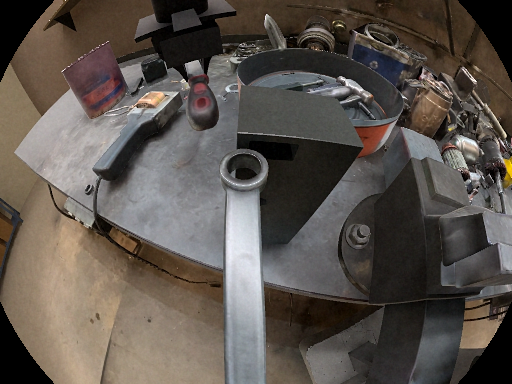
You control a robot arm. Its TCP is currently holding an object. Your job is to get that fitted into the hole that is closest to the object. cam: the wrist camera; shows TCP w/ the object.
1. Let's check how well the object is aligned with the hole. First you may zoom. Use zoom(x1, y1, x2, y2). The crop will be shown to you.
zoom(150, 110, 340, 300)
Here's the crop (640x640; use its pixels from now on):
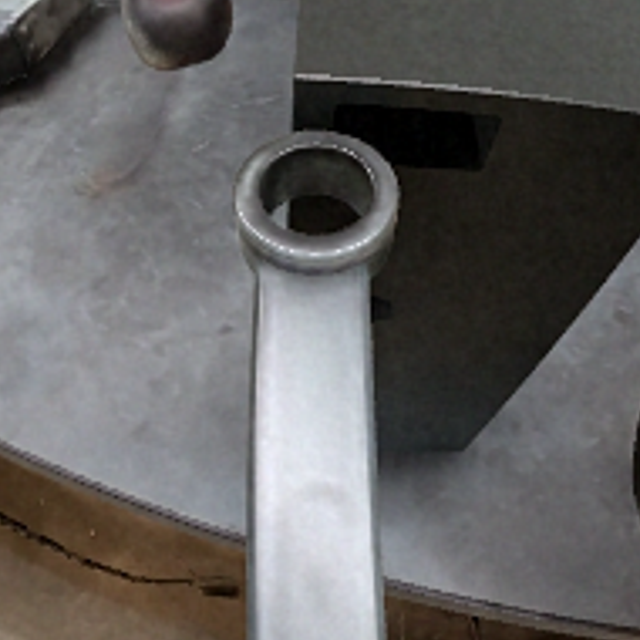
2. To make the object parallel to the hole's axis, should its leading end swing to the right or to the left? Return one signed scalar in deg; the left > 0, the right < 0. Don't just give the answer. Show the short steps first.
Leading end at [317, 152]
50 mm back along its center line: [311, 563]
If it were straight, that would be at [314, 564]
The difference has a component of 3.0 px to the left
At about 10.84 px/mm, that's 3.0 / 10.84 = 0.3 mm
Its rear end leans asin(0.3 / 50) = 0° that way
Answer: 0
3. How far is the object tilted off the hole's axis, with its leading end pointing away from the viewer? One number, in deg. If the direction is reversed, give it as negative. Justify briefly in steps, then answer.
Leading end at [317, 152]
50 mm back along its center line: [311, 563]
If it were straight, that would be at [314, 564]
The difference has a component of 1.0 px toward the viewer
At about 1.67 px/mm, that's 1.0 / 1.67 = 0.6 mm
Its rear end leans asin(0.6 / 50) = 1° that way, so its leading end points away from the viewer
Answer: 1
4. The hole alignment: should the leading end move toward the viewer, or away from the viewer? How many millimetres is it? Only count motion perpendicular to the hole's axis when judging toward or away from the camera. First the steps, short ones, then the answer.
Leading end at [317, 152], hole at [414, 139]
Gap along the axis ≈ 1.1 mm
Pushed straight in, it lands at [317, 146]
Its miss has a component of 3.0 px away from the viewer
Scale that way ≈ 5.33 px/mm
Offset = 3.0 / 5.33 = 0.6 mm
Answer: 0.6 mm toward
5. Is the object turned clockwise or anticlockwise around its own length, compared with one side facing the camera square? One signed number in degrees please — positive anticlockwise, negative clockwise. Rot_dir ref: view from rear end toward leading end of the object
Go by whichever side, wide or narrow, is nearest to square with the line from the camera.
1
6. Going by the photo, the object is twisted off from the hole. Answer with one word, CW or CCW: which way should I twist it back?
CW
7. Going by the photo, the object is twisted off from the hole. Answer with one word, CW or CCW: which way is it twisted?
CCW
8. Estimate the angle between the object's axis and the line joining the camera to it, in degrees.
46
